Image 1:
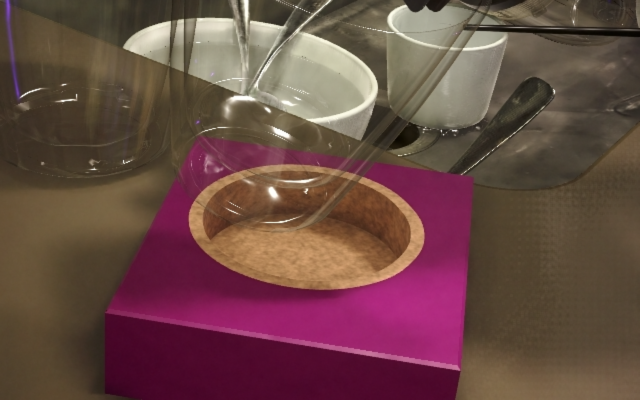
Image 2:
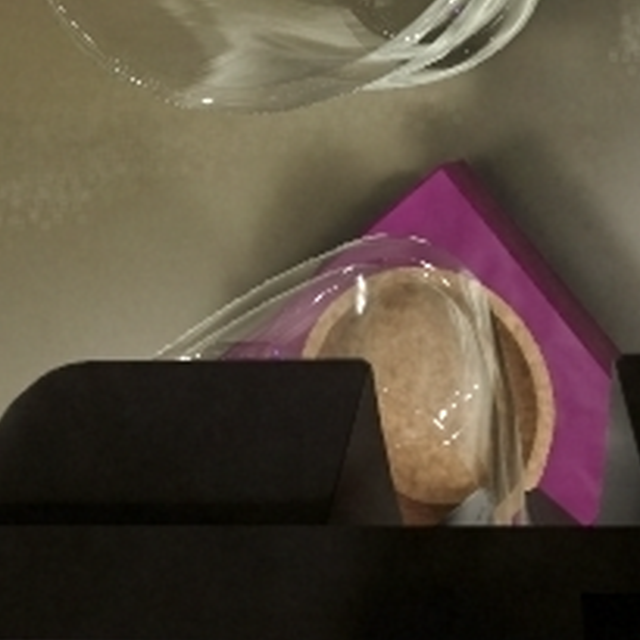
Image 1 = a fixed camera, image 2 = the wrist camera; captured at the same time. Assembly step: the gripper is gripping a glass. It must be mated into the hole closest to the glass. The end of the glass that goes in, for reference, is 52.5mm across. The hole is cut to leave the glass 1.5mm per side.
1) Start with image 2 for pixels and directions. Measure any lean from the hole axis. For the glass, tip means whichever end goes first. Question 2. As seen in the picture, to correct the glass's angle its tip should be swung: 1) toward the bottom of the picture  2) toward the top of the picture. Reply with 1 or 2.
1

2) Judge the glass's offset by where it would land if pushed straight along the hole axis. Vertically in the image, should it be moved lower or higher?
Lower

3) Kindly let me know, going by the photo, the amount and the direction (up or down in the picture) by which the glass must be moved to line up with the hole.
Down, 19.5 mm

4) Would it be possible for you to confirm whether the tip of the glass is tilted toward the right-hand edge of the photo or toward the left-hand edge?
It is tilted toward the left-hand edge.

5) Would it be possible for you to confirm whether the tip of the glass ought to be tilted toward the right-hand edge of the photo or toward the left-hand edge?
It ought to be tilted toward the right-hand edge.

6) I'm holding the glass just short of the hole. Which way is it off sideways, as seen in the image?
Left.

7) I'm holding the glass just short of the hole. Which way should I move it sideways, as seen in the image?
Right.

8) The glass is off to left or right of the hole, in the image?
Left
